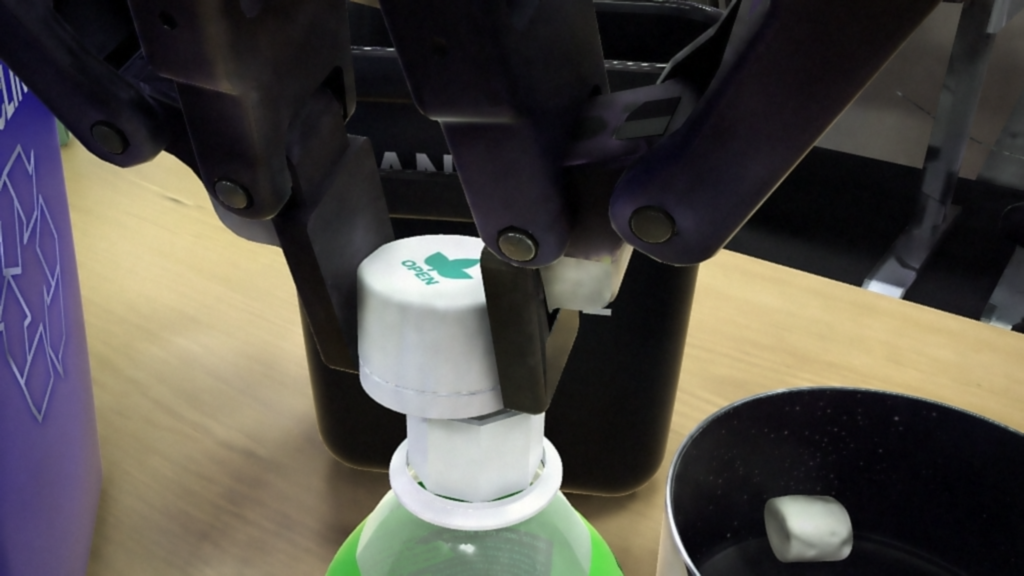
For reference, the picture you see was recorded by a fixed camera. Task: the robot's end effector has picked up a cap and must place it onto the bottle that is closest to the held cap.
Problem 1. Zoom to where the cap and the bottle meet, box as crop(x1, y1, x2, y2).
crop(240, 180, 570, 510)
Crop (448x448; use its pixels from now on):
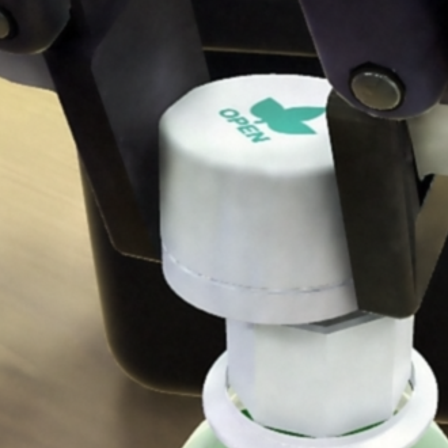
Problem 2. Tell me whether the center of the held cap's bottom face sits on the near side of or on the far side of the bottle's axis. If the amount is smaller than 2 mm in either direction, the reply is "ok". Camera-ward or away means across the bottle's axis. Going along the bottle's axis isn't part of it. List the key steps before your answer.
Leading end at (279, 263), bottle at (321, 276)
Gap along the axis ≈ 2.9 mm
Pushed straight on, it lands at (279, 282)
Its miss has a component of 4.9 px to the near side
Scale that way ≈ 4.33 px/mm
Offset = 4.9 / 4.33 = 1.1 mm
So: ok
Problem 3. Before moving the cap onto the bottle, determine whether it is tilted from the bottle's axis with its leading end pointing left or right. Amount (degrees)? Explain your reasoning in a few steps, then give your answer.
Leading end at (279, 263)
20 mm back along its center line: (281, 121)
If it were straight, that would be at (276, 125)
The difference has a component of 4.5 px right
At about 8.24 px/mm, that's 4.5 / 8.24 = 0.5 mm
Its back end leans asin(0.5 / 20) = 1° that way, so its leading end points left
So: 1° left
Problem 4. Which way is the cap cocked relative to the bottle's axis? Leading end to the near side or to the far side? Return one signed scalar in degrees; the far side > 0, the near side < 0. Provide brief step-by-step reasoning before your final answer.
If it were straight, the cap would be seen about 57° from end-on
It's seen about 60° from end-on
Its back end leans 60 - 57 = 3° to the far side, so its leading end points to the near side
So: -3
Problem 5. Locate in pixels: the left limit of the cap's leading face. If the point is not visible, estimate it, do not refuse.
(162, 262)
